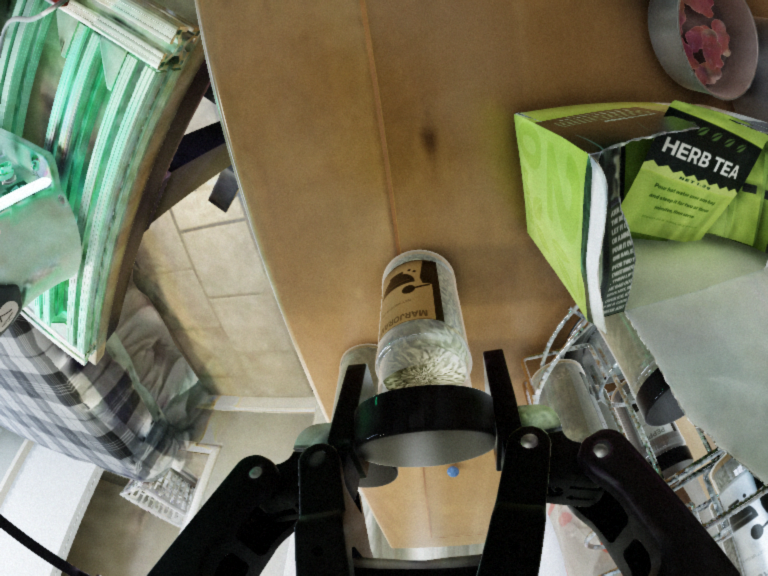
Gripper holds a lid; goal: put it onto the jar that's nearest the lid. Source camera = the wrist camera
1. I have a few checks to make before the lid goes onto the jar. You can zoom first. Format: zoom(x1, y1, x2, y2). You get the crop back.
zoom(170, 120, 570, 520)
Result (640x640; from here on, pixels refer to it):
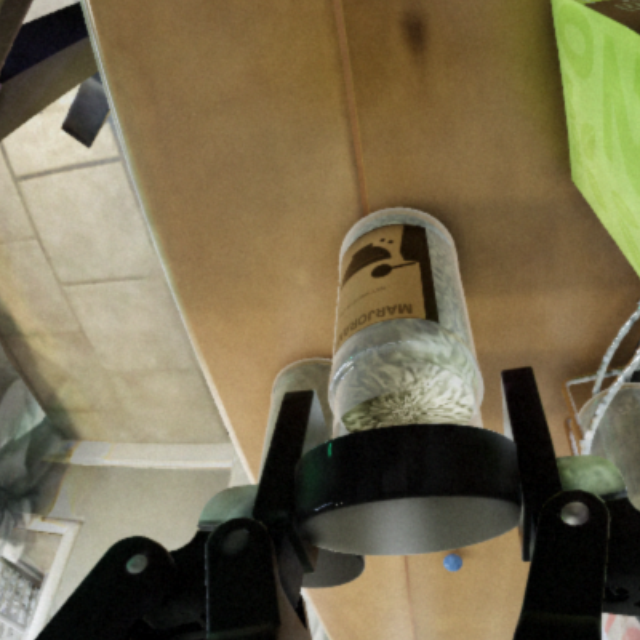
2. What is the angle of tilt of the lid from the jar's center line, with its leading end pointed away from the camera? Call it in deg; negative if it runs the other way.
-14
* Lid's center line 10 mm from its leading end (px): (411,518)
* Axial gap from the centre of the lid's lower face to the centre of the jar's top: 37.7 mm
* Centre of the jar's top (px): (406,411)
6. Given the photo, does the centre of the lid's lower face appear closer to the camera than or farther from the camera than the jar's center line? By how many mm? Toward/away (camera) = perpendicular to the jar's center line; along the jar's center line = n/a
Closer, 25.3 mm
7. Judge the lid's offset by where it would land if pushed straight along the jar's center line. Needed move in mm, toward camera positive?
-25.3 mm
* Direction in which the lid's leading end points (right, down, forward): [-0.01, -0.75, 0.66]
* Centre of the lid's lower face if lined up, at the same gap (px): (411,531)
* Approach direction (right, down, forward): [0.04, -0.57, 0.82]
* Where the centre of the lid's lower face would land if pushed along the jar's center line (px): (402,343)
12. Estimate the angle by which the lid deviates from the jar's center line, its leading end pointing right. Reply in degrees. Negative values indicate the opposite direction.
-1
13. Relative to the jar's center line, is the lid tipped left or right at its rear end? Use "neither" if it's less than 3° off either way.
neither
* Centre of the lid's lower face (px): (408,470)
